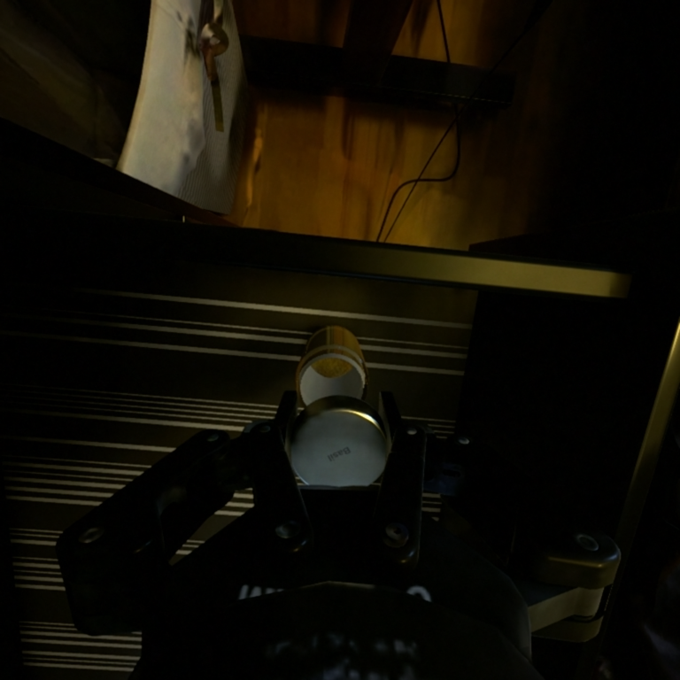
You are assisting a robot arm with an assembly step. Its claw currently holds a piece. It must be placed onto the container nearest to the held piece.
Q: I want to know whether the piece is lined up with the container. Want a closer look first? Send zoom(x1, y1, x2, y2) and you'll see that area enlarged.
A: zoom(240, 330, 440, 530)
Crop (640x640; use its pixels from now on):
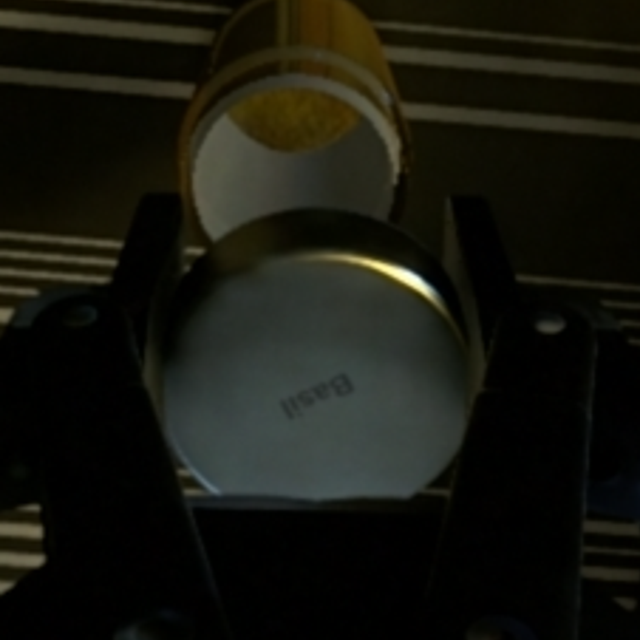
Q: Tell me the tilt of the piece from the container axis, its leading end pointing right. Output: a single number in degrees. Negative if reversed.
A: 0
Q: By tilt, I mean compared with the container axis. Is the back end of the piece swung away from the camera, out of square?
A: Yes
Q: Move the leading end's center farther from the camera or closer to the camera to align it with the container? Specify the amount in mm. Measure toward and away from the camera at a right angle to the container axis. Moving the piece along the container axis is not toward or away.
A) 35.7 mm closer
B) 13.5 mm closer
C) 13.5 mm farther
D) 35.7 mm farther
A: B
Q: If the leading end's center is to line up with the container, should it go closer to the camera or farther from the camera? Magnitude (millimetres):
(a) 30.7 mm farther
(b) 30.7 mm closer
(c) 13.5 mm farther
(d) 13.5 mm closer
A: d
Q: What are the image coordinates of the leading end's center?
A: [315, 341]
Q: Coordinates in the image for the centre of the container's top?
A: [294, 163]
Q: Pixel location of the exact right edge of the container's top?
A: [409, 162]
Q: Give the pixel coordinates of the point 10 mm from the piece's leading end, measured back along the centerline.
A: [316, 381]
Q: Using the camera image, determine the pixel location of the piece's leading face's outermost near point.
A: [314, 204]
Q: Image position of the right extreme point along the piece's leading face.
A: [465, 338]
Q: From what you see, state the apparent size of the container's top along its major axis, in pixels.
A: 231
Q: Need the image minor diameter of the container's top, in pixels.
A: 217
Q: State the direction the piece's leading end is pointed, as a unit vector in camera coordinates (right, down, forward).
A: [-0.02, -0.30, 0.95]
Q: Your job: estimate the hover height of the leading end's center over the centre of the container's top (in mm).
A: 42.0
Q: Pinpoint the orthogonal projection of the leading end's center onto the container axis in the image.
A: [292, 255]
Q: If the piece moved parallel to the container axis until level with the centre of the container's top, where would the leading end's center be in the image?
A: [312, 233]
